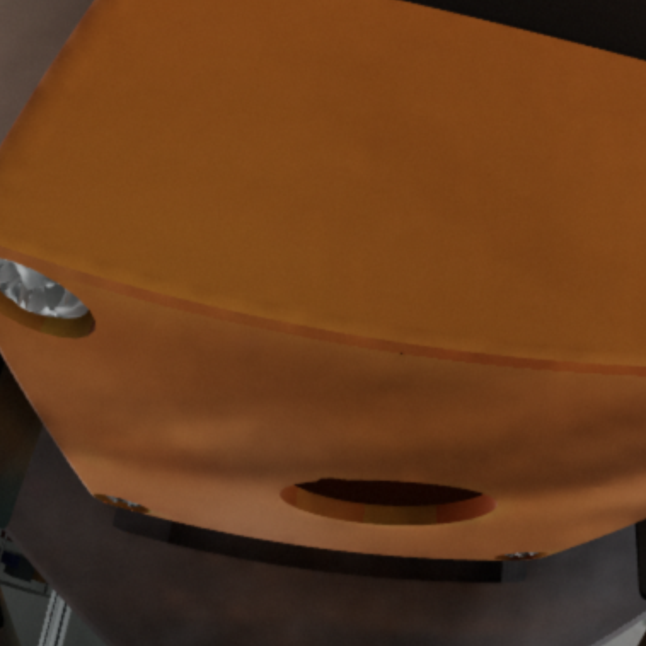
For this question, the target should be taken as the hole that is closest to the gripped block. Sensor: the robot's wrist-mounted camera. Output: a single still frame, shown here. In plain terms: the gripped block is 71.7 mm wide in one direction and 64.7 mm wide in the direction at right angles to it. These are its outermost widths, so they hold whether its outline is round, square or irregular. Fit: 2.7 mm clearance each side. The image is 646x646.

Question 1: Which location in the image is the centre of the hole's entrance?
(334, 398)
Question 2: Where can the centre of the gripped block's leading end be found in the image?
(343, 373)
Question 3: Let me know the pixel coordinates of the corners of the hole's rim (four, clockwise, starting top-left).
(193, 237), (528, 257), (527, 582), (110, 527)
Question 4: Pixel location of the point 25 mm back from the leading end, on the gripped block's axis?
(378, 308)
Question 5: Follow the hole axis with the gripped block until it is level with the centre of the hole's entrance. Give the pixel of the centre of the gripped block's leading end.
(350, 400)
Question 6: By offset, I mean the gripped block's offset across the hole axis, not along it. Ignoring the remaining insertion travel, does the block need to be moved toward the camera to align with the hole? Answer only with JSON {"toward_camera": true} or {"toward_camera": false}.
{"toward_camera": false}
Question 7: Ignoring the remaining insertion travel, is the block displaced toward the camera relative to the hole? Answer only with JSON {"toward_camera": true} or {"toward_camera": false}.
{"toward_camera": true}
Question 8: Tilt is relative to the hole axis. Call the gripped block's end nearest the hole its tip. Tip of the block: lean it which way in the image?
Right
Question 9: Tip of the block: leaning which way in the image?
Left
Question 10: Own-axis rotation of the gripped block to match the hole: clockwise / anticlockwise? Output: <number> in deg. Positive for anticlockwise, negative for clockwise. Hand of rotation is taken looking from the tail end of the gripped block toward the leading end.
-1
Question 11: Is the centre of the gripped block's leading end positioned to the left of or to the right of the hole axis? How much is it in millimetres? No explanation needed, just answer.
2.8 mm right
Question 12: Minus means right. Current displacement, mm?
-2.8 mm
